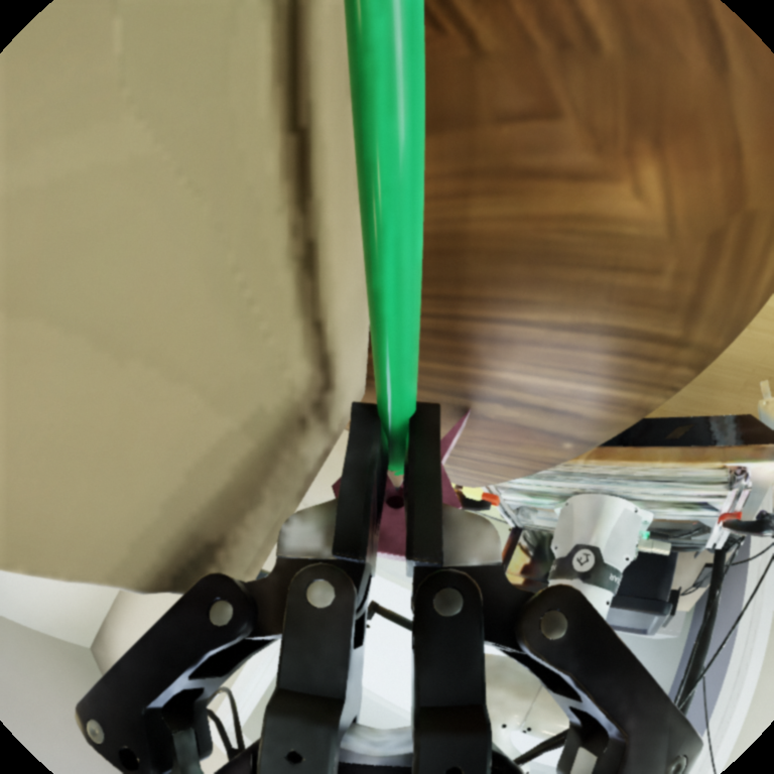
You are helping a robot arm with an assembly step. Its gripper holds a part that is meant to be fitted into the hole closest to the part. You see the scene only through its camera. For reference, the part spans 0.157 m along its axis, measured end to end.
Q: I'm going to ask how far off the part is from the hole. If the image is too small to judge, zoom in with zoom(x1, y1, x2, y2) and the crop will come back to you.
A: zoom(340, 420, 450, 530)
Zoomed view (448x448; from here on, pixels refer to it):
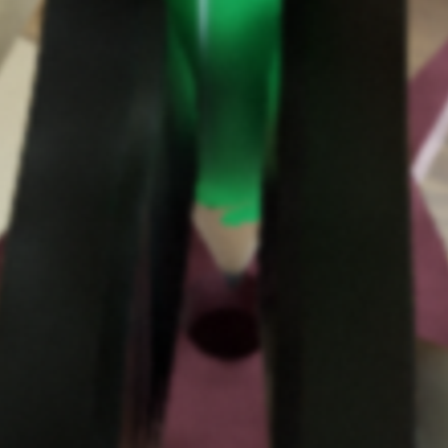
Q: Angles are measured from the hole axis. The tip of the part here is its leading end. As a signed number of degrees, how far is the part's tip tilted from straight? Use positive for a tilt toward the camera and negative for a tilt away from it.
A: +5°
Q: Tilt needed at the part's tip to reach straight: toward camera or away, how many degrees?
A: Away, 5°
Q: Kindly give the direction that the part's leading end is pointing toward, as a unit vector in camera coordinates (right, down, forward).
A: [0.03, 0.63, 0.78]
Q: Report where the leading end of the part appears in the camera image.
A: (232, 286)
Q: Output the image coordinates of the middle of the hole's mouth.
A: (228, 313)
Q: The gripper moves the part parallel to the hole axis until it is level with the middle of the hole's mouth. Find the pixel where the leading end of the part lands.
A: (232, 293)
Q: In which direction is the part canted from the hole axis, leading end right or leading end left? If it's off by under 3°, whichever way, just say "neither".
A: neither
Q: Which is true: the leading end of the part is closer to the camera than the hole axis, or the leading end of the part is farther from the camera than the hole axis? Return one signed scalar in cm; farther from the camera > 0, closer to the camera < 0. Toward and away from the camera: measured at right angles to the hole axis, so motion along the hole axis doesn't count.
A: +0.18
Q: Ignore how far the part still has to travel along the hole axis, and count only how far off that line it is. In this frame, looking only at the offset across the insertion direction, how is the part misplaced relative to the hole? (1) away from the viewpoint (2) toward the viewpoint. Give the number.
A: 1
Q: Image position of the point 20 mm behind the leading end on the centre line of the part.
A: (230, 184)
